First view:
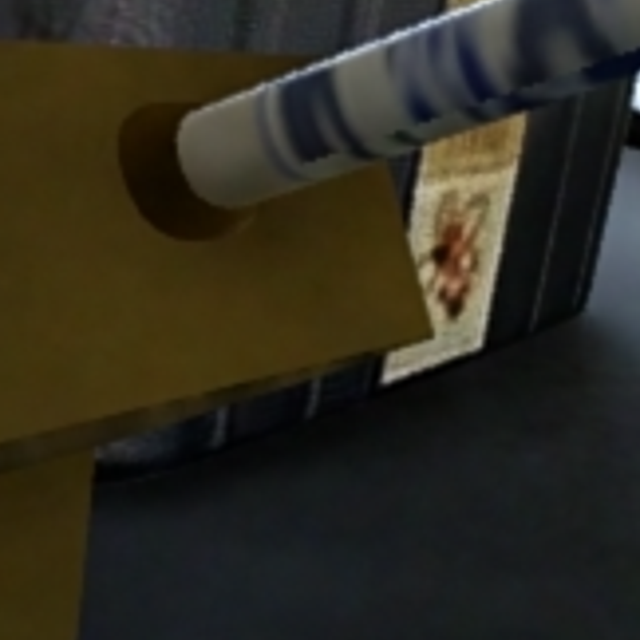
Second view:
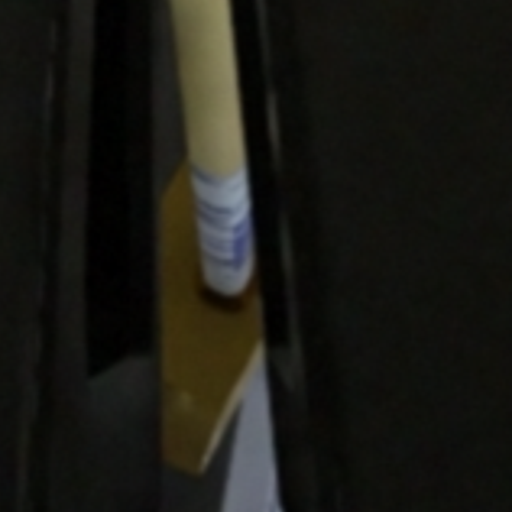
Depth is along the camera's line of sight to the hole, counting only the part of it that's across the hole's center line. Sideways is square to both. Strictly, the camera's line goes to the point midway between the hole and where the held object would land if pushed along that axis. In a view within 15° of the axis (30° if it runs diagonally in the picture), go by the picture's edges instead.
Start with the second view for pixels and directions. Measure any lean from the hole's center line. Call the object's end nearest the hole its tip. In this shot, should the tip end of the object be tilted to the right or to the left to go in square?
It should be tilted to the left.
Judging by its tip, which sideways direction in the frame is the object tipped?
Right
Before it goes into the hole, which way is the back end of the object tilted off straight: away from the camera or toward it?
The back end is tilted 6° toward the camera.
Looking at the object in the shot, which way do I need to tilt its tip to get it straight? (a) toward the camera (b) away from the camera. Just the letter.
a
